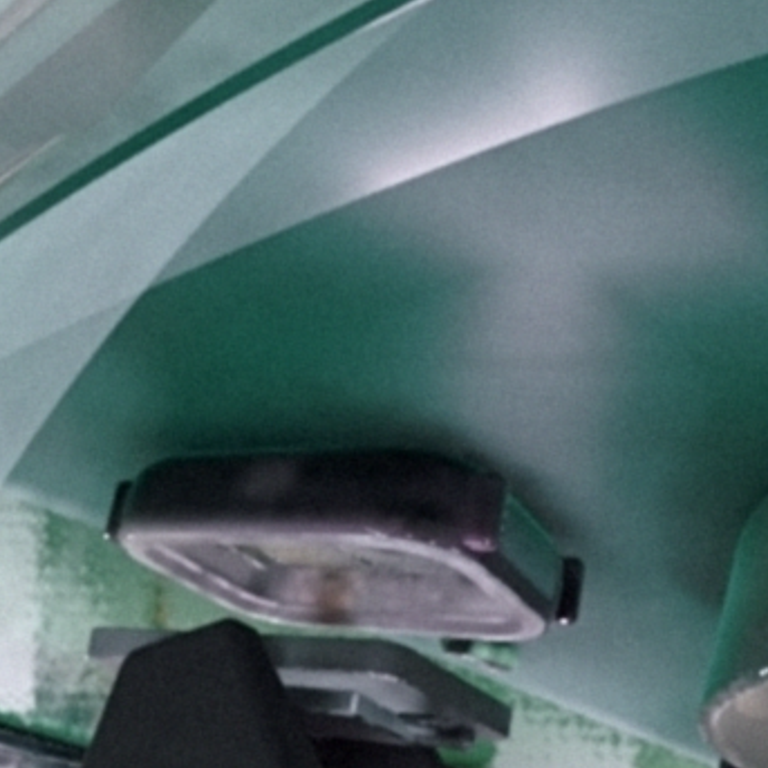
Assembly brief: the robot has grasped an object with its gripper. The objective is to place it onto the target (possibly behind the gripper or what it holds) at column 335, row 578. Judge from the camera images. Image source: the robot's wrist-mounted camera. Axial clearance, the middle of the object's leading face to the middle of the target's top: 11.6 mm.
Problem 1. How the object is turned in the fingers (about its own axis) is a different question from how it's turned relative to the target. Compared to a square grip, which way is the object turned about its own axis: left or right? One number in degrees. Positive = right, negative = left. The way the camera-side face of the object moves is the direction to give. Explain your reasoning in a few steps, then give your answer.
Across its leading end, its midline runs from (165, 660) to (467, 679)
Square in the fingers, that would run from (167, 661) to (465, 678)
So it's rolled about 1° right
Answer: 1

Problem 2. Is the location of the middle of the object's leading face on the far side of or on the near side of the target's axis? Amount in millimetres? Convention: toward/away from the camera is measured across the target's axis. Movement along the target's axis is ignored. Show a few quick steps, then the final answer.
Leading end at (303, 669), target at (335, 578)
Gap along the axis ≈ 11.6 mm
Pushed straight on, it lands at (325, 564)
Its miss has a component of 11.1 px to the near side
Scale that way ≈ 2.4 px/mm
Offset = 11.1 / 2.4 = 4.6 mm
Answer: 4.6 mm to the near side

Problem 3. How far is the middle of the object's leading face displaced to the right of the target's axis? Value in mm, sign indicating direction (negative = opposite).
-1.4

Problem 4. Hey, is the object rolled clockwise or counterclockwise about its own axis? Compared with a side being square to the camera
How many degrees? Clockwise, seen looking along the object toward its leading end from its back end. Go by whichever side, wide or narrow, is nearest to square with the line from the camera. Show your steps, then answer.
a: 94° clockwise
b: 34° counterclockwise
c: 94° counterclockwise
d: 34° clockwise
Across its leading end, its midline runs from (165, 660) to (467, 679)
Square to the camera, that would run from (126, 636) to (480, 702)
So it's rolled about 34° counterclockwise
Answer: b

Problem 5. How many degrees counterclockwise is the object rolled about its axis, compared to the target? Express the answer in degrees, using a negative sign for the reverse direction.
1
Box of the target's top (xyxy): [148, 531, 524, 622]
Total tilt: 1°
